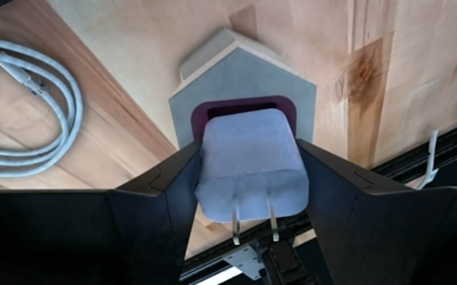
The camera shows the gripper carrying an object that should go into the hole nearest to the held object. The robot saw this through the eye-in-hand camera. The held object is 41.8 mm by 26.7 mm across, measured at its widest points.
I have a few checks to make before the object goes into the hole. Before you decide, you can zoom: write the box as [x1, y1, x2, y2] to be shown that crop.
[120, 25, 380, 285]
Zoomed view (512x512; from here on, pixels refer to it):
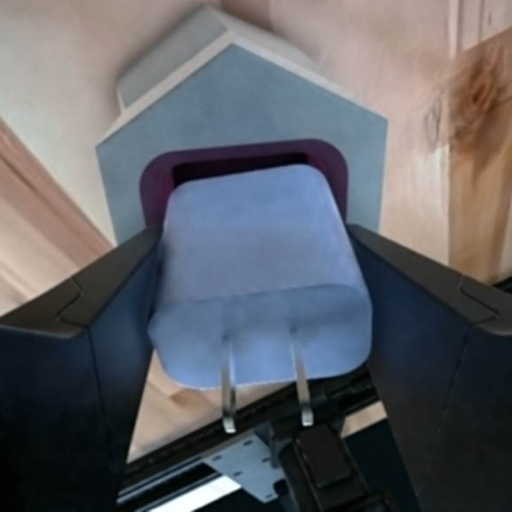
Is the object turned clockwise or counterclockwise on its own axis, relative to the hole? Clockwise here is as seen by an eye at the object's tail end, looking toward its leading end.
counterclockwise
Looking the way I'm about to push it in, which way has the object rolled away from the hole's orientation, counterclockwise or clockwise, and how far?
Counterclockwise, 5°.
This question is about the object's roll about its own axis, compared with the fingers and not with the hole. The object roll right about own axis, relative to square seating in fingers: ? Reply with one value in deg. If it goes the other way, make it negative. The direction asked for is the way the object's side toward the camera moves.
-10
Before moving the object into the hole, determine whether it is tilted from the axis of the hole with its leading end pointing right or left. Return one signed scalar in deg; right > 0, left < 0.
+2
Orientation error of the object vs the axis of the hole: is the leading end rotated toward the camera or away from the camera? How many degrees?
toward, 9°
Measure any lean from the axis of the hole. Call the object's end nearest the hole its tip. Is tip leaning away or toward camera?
toward
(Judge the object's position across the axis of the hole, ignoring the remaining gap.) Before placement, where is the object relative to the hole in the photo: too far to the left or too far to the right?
It's too far to the right.
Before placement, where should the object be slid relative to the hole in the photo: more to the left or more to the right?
It should be slid more to the left.
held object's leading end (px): (249, 215)
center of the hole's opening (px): (244, 210)
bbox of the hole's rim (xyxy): [158, 152, 328, 262]
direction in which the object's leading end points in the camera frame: [0.01, -0.60, 0.80]
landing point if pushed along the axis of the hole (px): (248, 209)
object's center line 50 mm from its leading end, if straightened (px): (267, 343)
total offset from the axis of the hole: 1.1 mm
